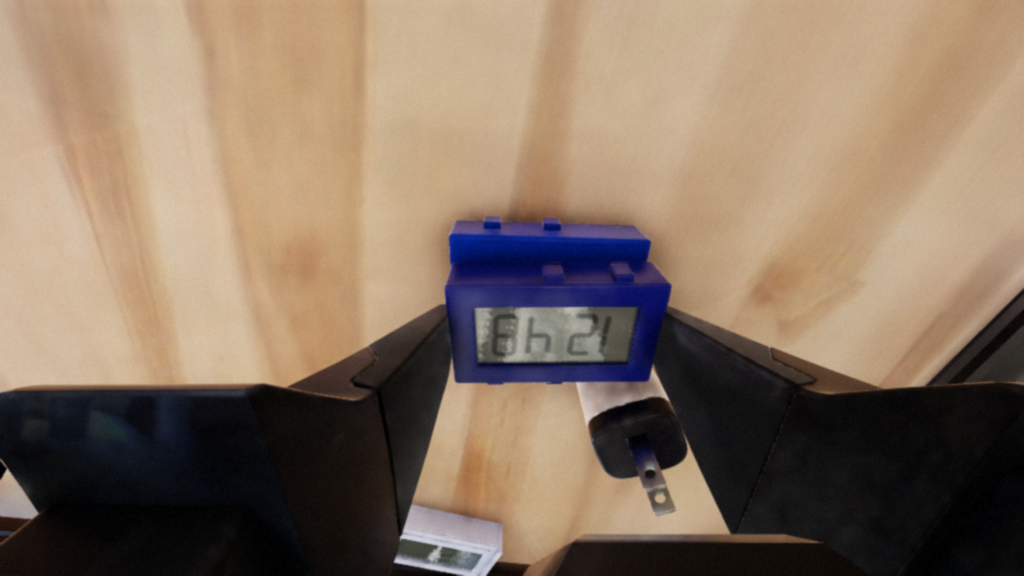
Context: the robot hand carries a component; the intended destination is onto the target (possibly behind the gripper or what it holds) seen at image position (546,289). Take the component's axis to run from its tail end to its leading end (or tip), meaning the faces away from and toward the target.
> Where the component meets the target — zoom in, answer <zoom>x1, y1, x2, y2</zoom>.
<zoom>390, 150, 750, 510</zoom>
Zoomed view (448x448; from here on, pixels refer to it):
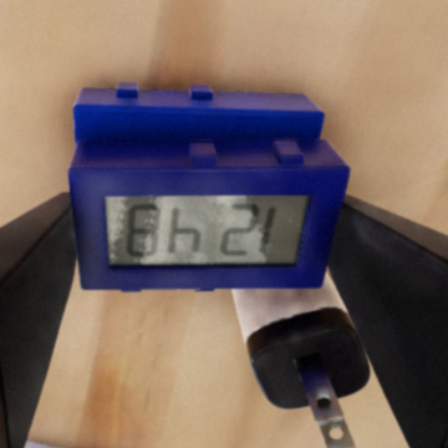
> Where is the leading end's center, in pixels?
(198, 198)
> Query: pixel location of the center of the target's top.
(194, 173)
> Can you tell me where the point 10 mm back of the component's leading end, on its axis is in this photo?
(203, 221)
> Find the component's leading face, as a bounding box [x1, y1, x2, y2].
[76, 137, 327, 252]
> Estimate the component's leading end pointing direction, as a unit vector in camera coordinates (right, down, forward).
[-0.01, -0.48, 0.88]
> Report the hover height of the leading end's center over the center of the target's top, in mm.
0.9 mm
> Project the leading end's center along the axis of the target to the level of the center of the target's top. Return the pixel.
(198, 196)
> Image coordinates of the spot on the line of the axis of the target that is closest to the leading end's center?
(195, 175)
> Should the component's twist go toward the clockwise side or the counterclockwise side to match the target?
clockwise
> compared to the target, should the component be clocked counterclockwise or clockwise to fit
clockwise
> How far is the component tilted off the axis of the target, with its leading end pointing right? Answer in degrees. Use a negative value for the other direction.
0
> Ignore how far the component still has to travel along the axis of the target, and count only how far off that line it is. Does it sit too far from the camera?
Yes.
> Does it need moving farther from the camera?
No.
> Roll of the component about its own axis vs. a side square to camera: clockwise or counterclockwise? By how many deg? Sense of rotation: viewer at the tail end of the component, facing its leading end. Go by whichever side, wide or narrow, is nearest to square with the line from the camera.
clockwise, 12°
